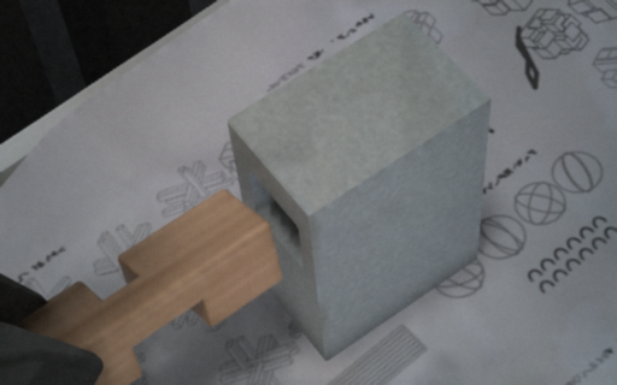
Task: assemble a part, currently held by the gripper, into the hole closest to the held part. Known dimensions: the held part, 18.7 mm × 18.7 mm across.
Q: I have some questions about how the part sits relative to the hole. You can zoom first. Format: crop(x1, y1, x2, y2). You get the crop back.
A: crop(100, 45, 440, 385)
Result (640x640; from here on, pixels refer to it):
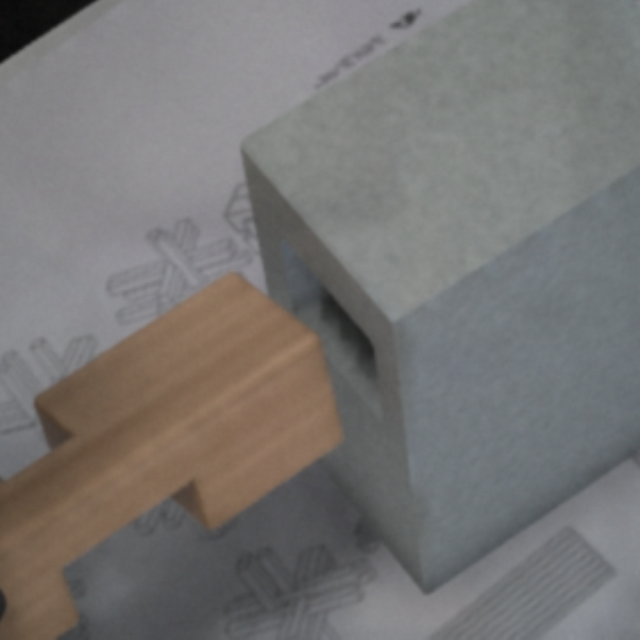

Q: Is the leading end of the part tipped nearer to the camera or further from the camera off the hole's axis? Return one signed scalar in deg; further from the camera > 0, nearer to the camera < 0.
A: +7

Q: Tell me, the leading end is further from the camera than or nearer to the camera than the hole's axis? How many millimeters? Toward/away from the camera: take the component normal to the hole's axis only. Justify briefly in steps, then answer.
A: Leading end at (290, 353), hole at (332, 330)
Gap along the axis ≈ 6.5 mm
Pushed straight in, it lands at (333, 326)
Its miss has a component of 3.2 px nearer to the camera
Scale that way ≈ 1.92 px/mm
Offset = 3.2 / 1.92 = 1.7 mm
Answer: Nearer, 1.7 mm

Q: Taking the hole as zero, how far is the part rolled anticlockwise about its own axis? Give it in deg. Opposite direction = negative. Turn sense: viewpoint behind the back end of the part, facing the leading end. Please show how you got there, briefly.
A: Across its leading end, its midline runs from (246, 319) to (336, 389)
Matched to the hole, that would run from (244, 306) to (338, 402)
So it's rolled about 16° anticlockwise
Answer: +16

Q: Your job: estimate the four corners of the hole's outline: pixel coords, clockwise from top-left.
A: (278, 233), (373, 343), (384, 425), (294, 317)

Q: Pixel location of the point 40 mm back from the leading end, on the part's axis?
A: (26, 528)

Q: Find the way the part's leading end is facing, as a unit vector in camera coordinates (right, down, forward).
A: [0.77, -0.51, 0.39]

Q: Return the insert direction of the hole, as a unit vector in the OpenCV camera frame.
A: [0.81, -0.52, 0.27]

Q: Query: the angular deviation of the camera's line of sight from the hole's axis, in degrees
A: 76°

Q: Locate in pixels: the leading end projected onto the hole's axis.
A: (289, 357)

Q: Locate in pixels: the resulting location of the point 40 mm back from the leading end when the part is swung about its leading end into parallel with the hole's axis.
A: (17, 528)
